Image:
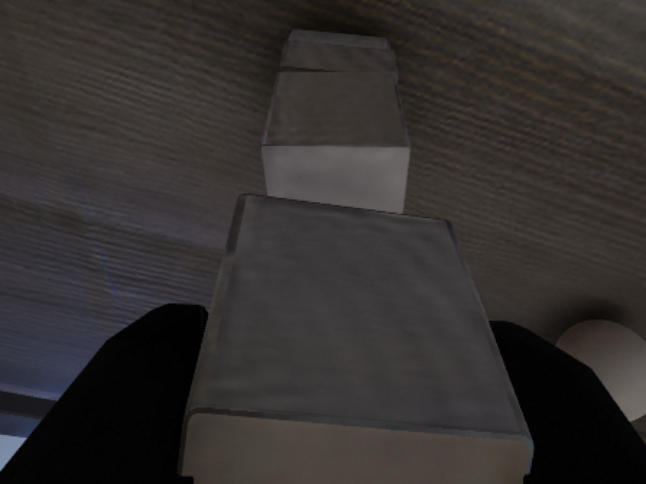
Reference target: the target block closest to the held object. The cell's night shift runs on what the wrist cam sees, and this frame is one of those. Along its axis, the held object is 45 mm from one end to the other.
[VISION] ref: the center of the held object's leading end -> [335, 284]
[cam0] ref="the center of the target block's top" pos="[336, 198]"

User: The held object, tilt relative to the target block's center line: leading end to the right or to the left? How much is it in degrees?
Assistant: 0 degrees
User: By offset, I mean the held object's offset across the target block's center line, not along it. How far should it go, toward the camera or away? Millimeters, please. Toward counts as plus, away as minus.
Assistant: -12 mm
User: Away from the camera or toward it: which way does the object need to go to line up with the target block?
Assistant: away
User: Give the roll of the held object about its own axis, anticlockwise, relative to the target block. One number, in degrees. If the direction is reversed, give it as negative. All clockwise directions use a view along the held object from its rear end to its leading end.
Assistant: -7
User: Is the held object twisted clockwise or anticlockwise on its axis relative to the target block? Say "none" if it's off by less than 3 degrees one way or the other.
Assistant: clockwise
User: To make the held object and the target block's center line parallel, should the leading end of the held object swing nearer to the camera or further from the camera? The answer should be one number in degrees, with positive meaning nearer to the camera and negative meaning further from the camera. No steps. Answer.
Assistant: 11
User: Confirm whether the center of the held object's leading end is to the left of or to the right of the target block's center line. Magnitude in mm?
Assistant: 0 mm
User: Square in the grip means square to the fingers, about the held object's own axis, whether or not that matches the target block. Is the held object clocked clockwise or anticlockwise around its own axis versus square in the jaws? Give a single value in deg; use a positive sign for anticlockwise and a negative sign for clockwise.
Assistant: -4
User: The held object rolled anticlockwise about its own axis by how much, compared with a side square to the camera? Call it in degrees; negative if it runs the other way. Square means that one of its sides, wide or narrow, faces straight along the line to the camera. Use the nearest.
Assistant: -5
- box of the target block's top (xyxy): [258, 144, 412, 243]
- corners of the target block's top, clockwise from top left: [258, 144], [412, 146], [402, 243], [271, 242]
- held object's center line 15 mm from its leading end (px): [332, 369]
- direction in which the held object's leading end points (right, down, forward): [0.01, -0.44, 0.90]
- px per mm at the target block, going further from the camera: 3.3
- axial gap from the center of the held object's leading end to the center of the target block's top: 31 mm
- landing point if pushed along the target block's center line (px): [340, 155]
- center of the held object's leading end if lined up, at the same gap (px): [330, 329]
